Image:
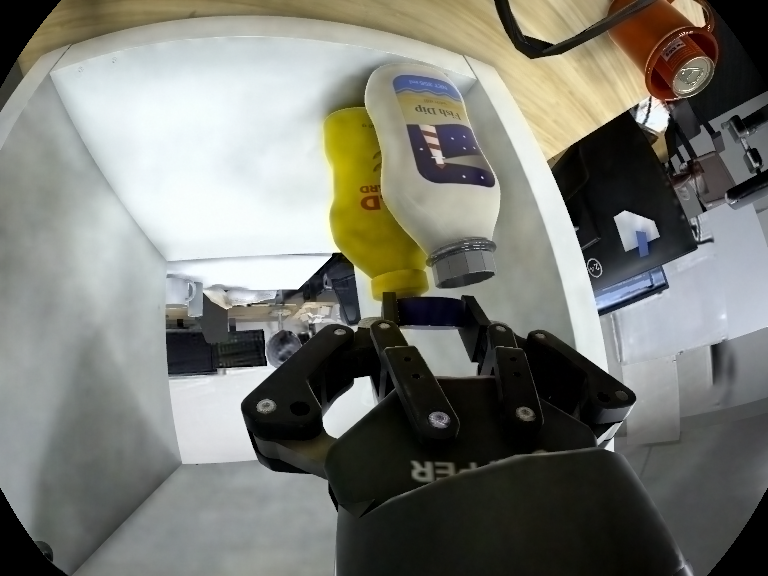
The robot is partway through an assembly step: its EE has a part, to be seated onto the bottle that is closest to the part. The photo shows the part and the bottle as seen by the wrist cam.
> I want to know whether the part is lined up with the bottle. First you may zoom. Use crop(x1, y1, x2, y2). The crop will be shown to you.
crop(330, 170, 540, 380)
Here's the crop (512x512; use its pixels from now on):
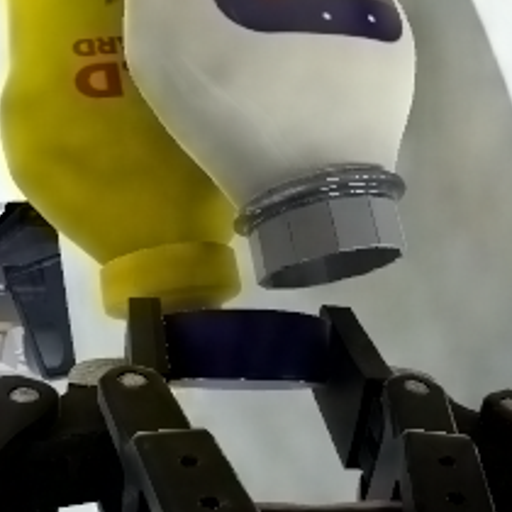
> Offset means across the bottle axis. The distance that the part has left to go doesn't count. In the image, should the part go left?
No
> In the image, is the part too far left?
Yes
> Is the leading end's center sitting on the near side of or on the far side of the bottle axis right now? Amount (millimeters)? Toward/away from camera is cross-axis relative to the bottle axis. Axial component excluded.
Unclear from this view: probably between 1.0 mm to the far side and 12.0 mm to the far side. I'd look again from closer, or from another side.
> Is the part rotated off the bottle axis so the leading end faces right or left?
Right
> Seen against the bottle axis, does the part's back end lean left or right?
Left
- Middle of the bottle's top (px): (333, 269)
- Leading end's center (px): (241, 322)
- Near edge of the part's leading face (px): (231, 307)
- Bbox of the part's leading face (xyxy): [154, 307, 329, 334]
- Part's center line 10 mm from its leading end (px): (240, 366)
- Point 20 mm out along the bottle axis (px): (352, 358)
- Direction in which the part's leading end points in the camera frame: [0.04, -0.98, 0.19]
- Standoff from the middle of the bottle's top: 6.6 mm
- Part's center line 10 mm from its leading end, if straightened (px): (249, 365)
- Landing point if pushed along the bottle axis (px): (236, 294)
